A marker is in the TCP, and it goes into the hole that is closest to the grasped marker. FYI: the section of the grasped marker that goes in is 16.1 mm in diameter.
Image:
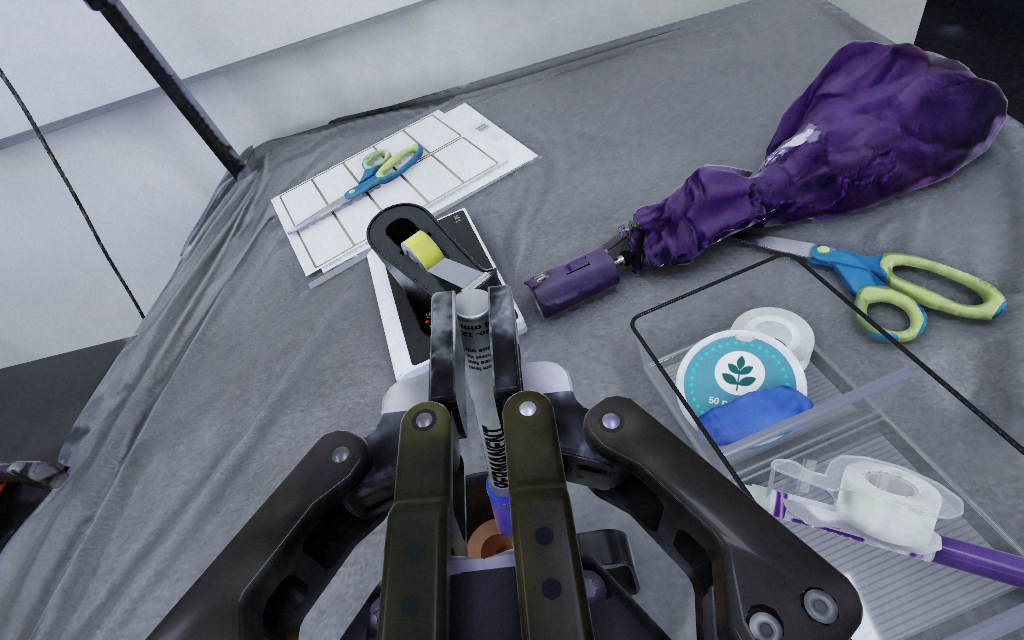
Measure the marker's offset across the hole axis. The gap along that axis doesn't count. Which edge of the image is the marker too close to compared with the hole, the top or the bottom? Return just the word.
top
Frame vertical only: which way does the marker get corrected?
Toward the bottom
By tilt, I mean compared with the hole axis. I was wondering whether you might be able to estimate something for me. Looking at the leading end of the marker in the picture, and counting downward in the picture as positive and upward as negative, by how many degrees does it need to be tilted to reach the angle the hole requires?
-1.7°
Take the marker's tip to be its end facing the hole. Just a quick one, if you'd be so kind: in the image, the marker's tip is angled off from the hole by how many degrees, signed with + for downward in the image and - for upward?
+1.7°
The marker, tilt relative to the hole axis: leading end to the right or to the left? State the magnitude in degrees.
Left, 10.6°
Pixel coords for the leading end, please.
[511, 522]
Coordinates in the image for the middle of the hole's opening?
[496, 551]
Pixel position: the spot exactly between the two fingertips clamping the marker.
[475, 314]
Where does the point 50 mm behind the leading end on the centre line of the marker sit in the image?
[503, 479]
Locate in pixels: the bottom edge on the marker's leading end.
[511, 537]
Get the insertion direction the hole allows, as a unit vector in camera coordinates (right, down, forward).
[0.25, 0.64, 0.73]
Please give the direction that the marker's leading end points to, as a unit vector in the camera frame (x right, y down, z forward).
[0.07, 0.68, 0.73]
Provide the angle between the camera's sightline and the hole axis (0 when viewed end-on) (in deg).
23.3°
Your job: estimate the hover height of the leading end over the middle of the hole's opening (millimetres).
3.2 mm
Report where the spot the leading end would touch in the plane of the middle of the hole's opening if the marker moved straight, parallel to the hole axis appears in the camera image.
[512, 524]
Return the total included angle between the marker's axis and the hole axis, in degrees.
10.8°
